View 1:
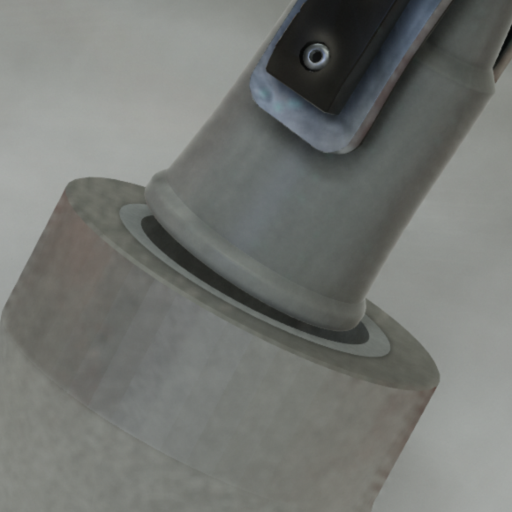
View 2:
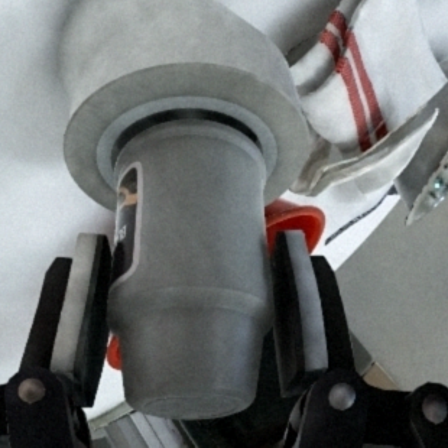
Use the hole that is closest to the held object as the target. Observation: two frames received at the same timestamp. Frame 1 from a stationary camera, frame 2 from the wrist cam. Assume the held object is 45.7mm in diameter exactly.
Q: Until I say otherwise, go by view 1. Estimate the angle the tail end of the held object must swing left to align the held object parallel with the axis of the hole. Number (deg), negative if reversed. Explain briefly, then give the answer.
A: Leading end at x=247, y=261
20 mm back along its center line: x=308, y=170
If it were straight, that would be at x=299, y=164
The difference has a component of 11.2 px right
At about 5.62 px/mm, that's 11.2 / 5.62 = 2.0 mm
Its tail end leans asin(2.0 / 20) = 6° that way, so its leading end points left
Final answer: +6
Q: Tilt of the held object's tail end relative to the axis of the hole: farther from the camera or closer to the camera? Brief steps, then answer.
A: If it were straight, the held object would be seen about 78° from end-on
It's seen about 76° from end-on
Its tail end leans 78 - 76 = 2° closer to the camera, so its leading end points farther from the camera
Final answer: closer
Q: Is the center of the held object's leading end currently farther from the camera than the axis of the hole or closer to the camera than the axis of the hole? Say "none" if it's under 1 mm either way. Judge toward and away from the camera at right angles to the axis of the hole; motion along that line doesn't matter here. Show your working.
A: View 1: leading end at x=247, y=261, hole at x=255, y=279
View 2: leading end at x=190, y=174, hole at x=187, y=163
Let g be the gap along the axis, d the offset away from view 1's camera, and s the offset to the right in view 1
s ≈ -2.7 mm
In view 1 it looks 2.2 mm out along the axis: 0.98 g + 0.21 d = 2.2
In view 2 it looks 0.8 mm across the axis (right is positive): -0.94 d - 0.33 s = 0.8
Solving: g = 2.2 mm, d = 0.1 mm
Final answer: none
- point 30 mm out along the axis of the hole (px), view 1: x=333, y=133
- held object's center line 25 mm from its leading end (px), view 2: x=191, y=240
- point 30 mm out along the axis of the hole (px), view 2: x=189, y=250
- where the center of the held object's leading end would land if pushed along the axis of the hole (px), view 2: x=189, y=168
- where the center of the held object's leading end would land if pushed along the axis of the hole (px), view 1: x=242, y=271
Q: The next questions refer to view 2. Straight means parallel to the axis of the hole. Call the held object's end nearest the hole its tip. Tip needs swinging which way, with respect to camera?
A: Toward the camera.
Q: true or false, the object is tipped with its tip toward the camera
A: false
